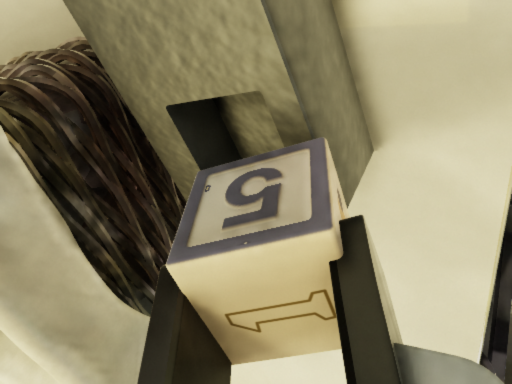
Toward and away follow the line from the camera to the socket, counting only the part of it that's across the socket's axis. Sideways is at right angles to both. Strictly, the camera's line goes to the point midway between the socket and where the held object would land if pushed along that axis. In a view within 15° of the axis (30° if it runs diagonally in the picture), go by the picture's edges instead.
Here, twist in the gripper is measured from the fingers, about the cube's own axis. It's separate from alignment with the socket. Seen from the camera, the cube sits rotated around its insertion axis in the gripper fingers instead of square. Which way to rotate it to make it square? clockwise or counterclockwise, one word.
counterclockwise
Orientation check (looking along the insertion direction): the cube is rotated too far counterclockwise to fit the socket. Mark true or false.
False
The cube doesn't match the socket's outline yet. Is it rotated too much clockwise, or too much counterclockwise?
It's rotated too much clockwise.
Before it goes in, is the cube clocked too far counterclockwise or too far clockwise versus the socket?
clockwise
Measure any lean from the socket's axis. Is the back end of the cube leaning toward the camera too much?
Yes
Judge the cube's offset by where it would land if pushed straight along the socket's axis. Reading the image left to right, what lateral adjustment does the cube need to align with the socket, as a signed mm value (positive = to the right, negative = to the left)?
-17 mm
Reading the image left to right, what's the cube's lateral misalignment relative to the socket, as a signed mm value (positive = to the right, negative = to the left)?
+17 mm
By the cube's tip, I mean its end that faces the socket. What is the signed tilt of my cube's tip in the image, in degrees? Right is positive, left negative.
-15°
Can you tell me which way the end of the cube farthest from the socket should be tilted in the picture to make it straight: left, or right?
Left
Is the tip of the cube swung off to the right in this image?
No.
